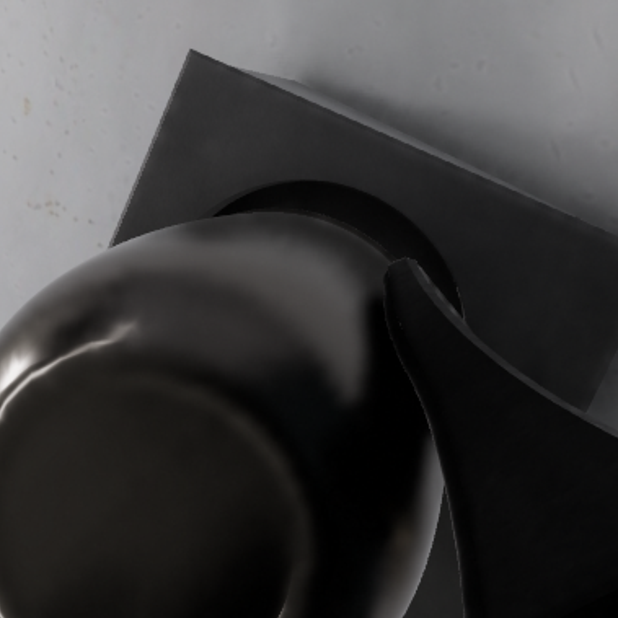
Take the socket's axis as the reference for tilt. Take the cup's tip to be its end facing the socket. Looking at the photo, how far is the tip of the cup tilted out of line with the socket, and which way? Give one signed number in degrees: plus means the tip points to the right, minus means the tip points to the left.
4°

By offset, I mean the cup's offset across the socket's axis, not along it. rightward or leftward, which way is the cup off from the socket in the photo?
leftward

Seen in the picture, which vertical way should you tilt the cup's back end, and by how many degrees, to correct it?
Up, 5°

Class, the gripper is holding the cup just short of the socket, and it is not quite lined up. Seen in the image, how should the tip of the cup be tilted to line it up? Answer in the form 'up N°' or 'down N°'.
down 5°

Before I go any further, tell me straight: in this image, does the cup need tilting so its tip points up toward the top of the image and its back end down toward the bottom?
No

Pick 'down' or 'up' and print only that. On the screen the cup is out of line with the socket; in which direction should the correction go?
up

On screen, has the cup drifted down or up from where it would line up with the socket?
Down

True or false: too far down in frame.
True
